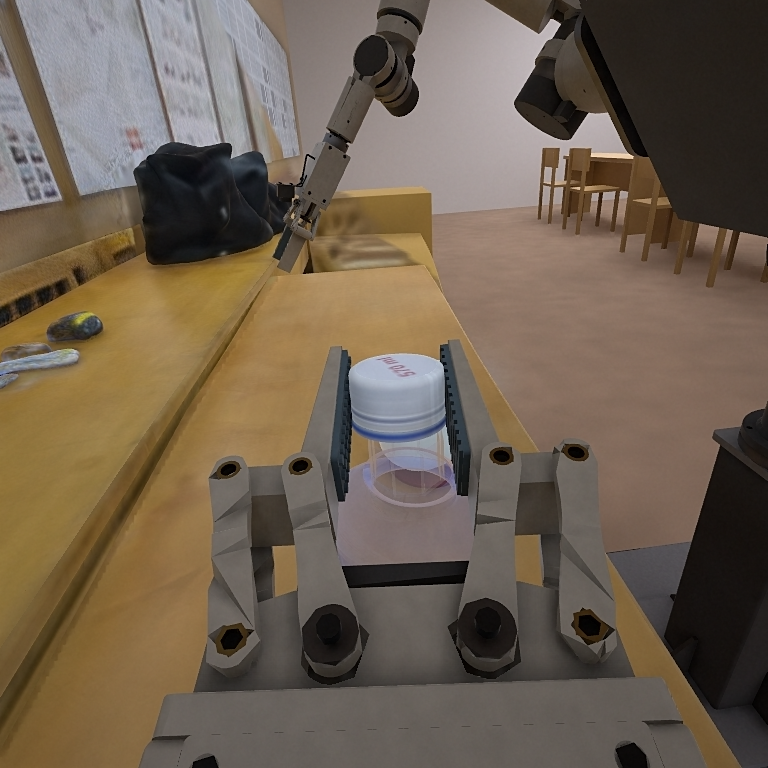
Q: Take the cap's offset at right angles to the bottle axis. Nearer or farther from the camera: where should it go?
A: nearer

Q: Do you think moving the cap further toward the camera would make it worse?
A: No

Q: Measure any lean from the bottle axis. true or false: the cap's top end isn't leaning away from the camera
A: false

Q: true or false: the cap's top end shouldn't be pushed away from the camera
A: true

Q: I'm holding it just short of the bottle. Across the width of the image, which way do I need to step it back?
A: To the right.
